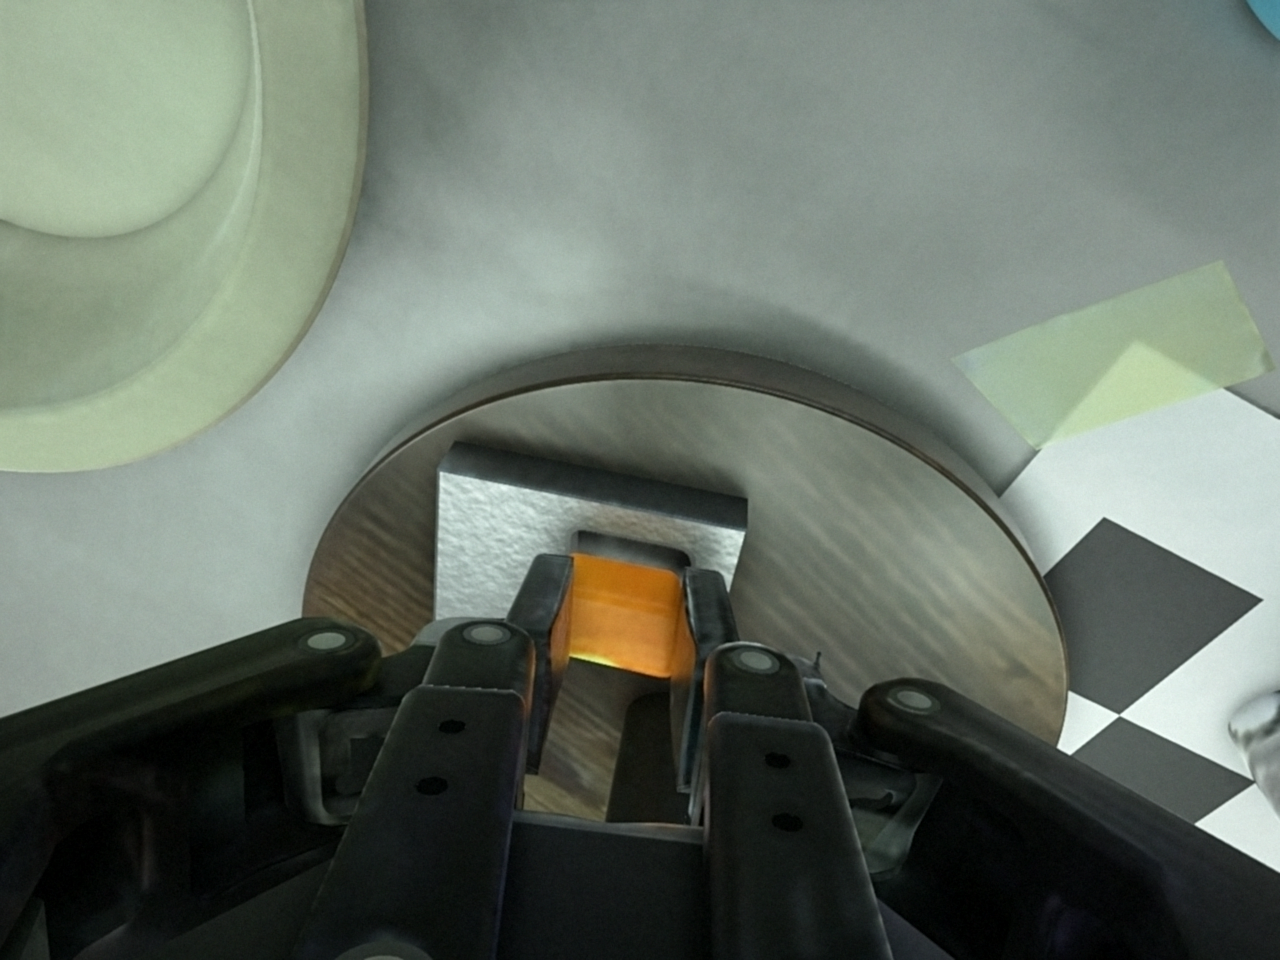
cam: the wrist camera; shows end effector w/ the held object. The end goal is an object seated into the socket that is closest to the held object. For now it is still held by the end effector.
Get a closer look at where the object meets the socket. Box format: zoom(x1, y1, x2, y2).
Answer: zoom(550, 440, 780, 670)
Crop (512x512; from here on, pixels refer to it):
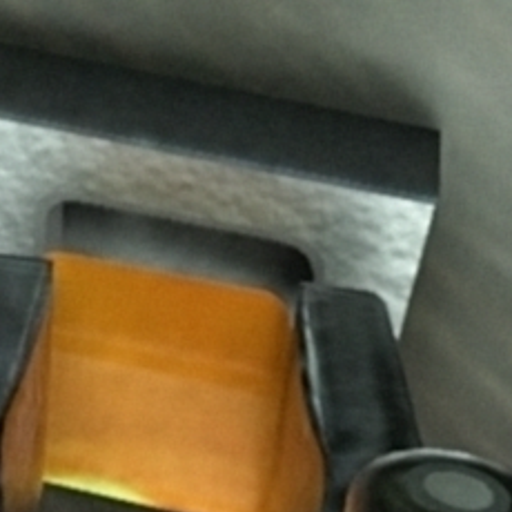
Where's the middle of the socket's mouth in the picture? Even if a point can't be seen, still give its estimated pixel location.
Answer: (177, 305)
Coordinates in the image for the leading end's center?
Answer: (162, 344)
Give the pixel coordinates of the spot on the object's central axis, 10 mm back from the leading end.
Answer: (144, 418)
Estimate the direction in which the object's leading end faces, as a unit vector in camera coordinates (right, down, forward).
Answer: [0.12, -0.45, 0.89]
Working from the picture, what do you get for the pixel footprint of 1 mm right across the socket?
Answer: 11.9
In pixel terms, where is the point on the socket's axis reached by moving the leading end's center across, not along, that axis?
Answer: (169, 341)
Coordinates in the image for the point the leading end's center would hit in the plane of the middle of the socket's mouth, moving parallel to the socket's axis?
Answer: (170, 308)
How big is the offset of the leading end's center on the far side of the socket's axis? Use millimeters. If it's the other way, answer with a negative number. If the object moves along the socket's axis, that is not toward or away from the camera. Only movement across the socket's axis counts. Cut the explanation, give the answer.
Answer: 0.5
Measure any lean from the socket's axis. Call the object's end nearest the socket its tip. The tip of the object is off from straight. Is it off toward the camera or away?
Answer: away
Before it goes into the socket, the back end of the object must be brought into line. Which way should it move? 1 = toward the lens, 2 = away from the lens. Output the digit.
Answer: 2
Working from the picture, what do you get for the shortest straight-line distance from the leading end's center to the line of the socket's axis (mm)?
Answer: 0.7
